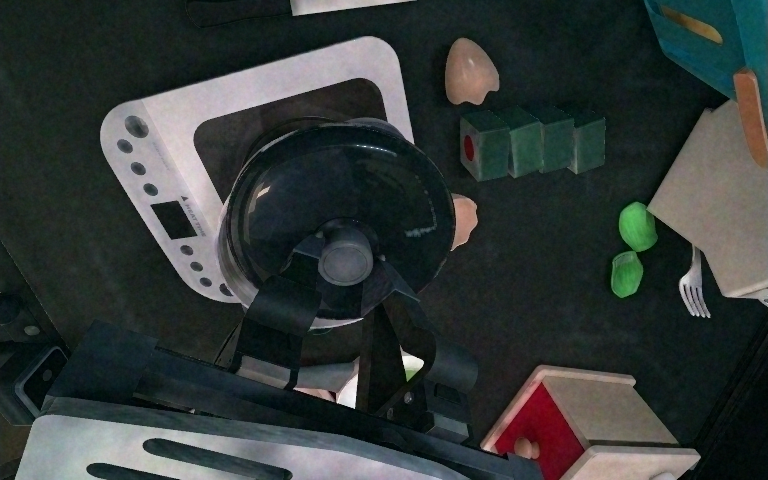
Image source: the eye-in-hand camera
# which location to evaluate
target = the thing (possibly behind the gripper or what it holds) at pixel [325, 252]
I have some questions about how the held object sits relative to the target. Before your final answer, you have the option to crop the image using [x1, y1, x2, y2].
[150, 40, 550, 440]
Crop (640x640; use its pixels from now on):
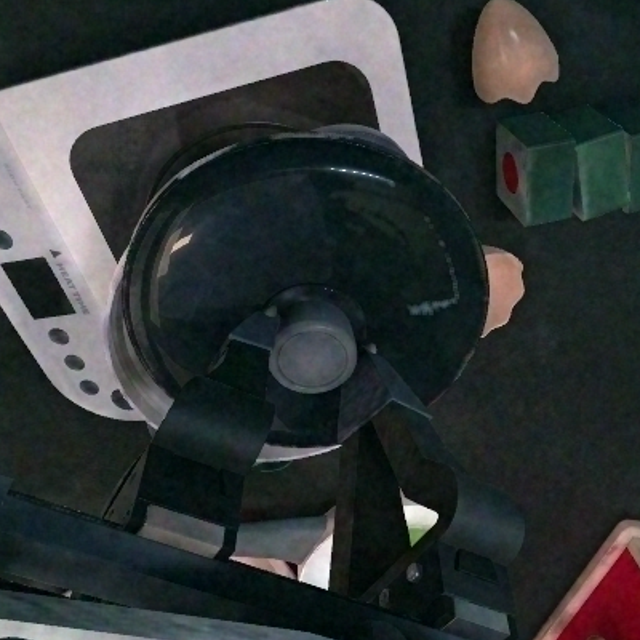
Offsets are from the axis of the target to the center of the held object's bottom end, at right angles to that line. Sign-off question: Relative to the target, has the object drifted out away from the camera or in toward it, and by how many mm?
In toward the camera, 17.9 mm
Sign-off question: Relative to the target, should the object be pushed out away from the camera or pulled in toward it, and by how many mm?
Out away from the camera, 17.9 mm
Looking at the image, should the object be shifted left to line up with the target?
Yes
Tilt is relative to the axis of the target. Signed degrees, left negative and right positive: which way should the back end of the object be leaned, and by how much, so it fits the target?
+7°
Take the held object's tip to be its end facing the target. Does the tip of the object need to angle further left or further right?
Further left
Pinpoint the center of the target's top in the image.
[281, 339]
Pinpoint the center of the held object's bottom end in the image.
[310, 303]
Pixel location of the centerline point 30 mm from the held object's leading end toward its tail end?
[311, 359]
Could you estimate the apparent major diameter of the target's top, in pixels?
341 px
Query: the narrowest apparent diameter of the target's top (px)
279 px
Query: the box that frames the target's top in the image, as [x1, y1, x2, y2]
[102, 181, 439, 463]
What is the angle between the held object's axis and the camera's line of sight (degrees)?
32°
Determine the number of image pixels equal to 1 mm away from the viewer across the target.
2.4
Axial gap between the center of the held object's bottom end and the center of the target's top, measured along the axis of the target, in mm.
9.6 mm
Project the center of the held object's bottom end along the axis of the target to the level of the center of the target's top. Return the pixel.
[306, 288]
